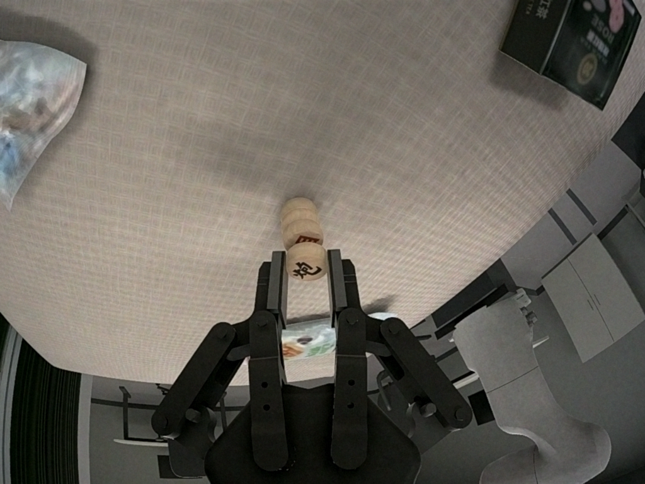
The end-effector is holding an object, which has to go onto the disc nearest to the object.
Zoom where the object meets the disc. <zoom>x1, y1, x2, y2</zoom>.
<zoom>260, 200, 360, 300</zoom>
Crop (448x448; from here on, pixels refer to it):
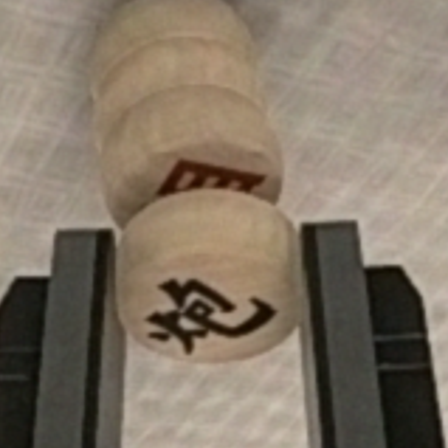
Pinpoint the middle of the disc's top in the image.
(198, 201)
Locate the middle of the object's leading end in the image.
(210, 246)
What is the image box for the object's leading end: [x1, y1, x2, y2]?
[118, 183, 302, 303]
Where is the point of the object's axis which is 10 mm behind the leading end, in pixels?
(211, 308)
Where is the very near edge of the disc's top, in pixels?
(185, 143)
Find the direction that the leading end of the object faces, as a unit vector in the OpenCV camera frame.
[-0.05, -0.73, 0.69]
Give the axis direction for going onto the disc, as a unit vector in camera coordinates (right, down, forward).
[-0.21, -0.76, 0.62]
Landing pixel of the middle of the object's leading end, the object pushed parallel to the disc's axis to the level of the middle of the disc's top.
(199, 202)
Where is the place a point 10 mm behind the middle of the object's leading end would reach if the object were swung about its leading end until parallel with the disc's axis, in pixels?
(225, 310)
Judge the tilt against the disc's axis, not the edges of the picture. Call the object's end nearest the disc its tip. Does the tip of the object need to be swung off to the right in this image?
No.
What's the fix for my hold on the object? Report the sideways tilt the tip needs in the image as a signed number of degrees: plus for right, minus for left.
-9°
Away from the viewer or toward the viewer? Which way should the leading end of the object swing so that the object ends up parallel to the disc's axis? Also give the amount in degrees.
toward, 5°
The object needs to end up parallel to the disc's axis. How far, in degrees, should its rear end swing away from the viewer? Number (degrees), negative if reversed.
5
